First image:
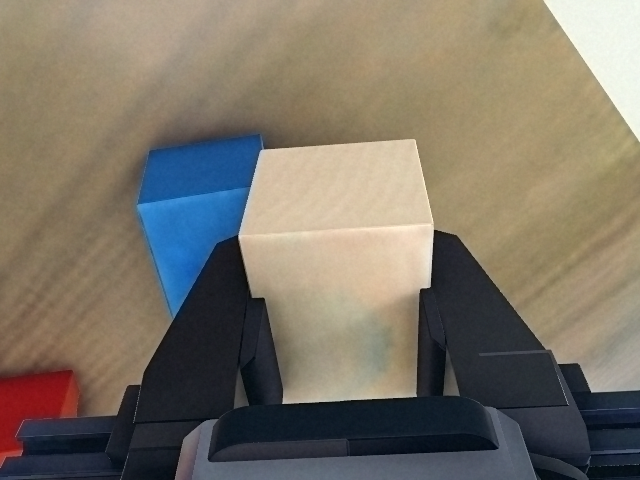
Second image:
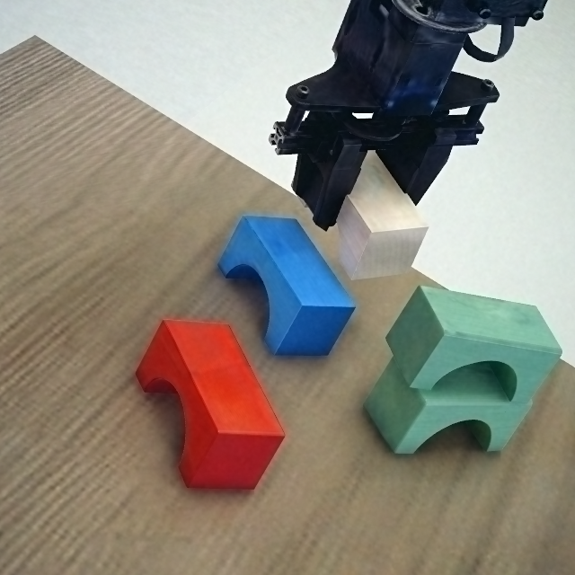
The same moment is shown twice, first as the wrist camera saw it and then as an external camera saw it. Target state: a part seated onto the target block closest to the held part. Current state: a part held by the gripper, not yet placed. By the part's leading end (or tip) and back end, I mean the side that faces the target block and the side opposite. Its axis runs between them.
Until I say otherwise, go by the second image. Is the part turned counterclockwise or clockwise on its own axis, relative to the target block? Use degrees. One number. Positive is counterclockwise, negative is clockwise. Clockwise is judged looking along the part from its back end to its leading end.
0

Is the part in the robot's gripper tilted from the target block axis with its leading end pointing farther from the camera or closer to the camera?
Farther

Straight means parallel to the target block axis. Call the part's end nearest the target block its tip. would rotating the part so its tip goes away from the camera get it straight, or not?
no

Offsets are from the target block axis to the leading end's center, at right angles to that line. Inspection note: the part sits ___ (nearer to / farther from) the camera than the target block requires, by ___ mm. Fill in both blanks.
Farther from, 28.2 mm

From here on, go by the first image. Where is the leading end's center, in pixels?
[346, 264]

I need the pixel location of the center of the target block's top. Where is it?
[227, 297]

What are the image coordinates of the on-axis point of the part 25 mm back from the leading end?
[348, 349]

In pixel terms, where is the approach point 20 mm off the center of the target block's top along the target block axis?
[230, 355]

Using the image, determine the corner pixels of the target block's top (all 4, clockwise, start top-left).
[133, 204], [271, 182], [299, 369], [193, 389]

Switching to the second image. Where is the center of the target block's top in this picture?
[299, 259]

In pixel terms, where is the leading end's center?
[348, 229]

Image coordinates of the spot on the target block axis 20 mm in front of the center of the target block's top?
[319, 223]

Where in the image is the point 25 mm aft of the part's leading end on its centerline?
[366, 186]

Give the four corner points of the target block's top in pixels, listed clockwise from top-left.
[241, 213], [296, 217], [358, 307], [301, 305]

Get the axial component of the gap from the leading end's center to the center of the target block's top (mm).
9.6 mm

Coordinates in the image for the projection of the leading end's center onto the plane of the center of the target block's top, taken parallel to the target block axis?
[339, 245]

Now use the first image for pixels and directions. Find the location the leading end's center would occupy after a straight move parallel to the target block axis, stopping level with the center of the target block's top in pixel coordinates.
[338, 241]

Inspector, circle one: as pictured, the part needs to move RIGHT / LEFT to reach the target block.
Left

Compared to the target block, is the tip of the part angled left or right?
Right.

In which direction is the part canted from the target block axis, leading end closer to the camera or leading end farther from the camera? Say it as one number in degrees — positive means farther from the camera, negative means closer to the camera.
-3

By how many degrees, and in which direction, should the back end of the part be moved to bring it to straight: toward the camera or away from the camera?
3°, toward the camera
